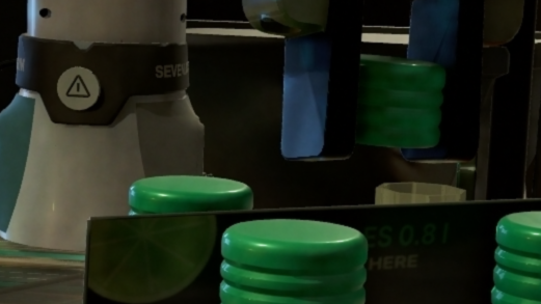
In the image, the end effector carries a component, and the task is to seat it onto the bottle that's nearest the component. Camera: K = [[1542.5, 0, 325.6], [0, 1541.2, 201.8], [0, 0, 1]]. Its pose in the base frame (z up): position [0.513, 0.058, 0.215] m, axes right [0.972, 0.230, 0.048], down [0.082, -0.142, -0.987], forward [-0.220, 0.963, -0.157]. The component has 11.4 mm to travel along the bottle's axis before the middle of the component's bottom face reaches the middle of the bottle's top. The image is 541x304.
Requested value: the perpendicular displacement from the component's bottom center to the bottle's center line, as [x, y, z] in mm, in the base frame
[8.0, 10.4, 0.0]

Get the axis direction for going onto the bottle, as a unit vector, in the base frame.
[0.00, 0.00, -1.00]

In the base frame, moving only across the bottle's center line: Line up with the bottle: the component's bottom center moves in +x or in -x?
+x

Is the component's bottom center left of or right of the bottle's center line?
Left

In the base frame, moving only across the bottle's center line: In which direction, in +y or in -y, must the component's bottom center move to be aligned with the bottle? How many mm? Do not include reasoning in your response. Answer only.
10.4 mm +y

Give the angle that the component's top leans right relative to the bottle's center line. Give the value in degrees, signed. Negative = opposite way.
3

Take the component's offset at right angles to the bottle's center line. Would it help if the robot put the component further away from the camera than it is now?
Yes

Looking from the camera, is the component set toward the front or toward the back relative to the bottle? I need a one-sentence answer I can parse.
It is set toward the front.

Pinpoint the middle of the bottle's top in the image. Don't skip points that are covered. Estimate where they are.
(421, 188)

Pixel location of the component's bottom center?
(379, 140)

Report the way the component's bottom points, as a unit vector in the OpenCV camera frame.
[-0.10, 0.98, 0.15]

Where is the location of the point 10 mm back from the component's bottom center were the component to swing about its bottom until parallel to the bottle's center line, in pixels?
(381, 94)

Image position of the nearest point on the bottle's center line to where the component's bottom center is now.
(424, 138)

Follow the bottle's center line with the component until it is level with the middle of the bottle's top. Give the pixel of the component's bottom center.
(376, 192)

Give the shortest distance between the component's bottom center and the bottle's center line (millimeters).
13.2
